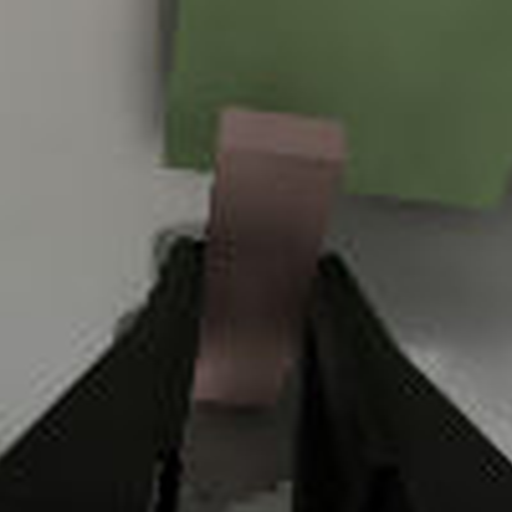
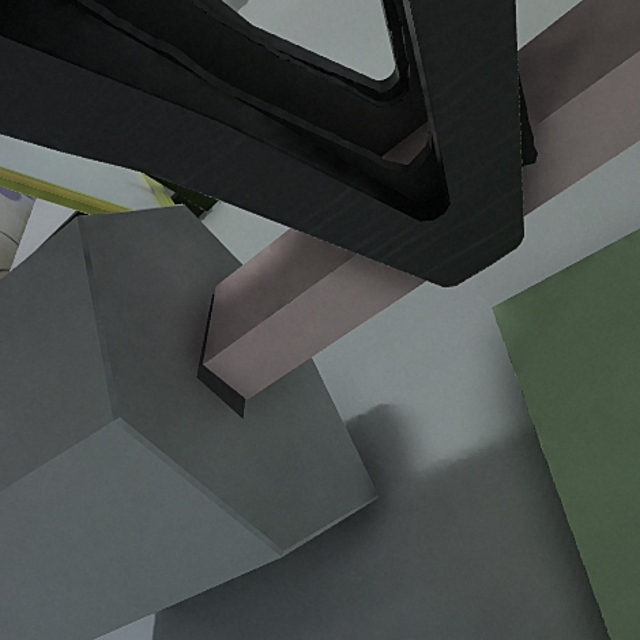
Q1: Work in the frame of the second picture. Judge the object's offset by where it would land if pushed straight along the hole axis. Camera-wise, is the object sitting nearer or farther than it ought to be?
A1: nearer
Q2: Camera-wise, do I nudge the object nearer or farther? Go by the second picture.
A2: farther
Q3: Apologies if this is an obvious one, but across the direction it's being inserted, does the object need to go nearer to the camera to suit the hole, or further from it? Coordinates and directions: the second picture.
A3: further
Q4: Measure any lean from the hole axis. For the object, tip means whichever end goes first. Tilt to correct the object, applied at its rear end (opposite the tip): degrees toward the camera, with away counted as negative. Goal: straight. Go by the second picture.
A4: -2°
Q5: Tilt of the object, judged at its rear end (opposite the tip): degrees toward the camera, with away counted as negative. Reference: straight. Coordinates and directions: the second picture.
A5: 2°
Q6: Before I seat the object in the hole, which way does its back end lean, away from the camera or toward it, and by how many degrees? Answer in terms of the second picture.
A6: Toward the camera, by 2 degrees.
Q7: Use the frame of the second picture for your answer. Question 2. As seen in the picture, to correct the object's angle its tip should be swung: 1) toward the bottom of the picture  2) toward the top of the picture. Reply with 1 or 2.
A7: 2
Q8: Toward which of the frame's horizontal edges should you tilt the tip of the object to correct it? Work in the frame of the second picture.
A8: Toward the top edge
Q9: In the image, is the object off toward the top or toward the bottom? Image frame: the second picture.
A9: Top
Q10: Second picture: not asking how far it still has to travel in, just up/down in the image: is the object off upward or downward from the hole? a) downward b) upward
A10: b
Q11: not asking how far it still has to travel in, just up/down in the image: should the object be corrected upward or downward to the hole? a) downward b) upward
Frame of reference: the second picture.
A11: a
